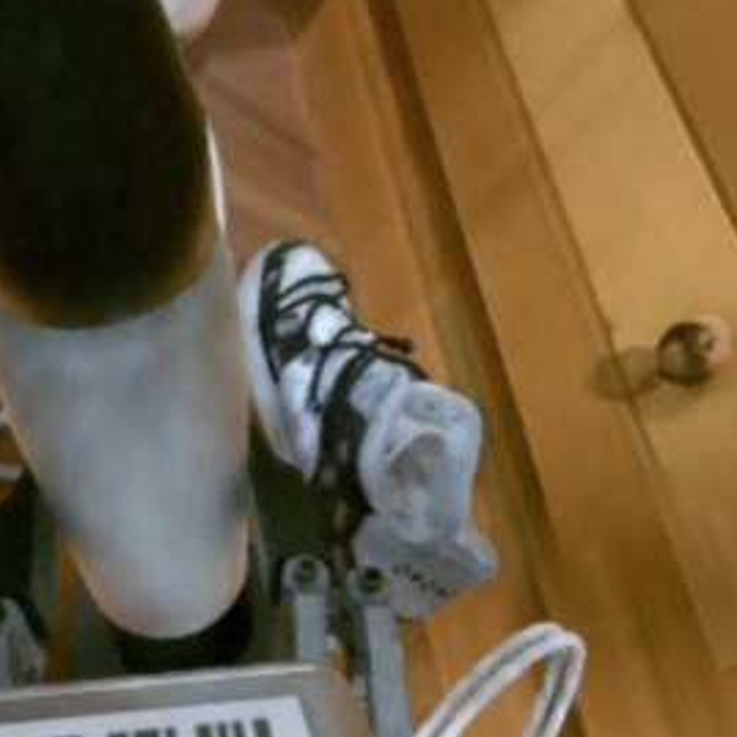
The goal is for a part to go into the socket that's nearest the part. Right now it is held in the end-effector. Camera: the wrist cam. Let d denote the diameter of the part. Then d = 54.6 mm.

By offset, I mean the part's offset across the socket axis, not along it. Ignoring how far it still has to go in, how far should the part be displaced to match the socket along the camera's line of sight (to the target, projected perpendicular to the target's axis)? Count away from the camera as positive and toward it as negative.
-5.7 mm
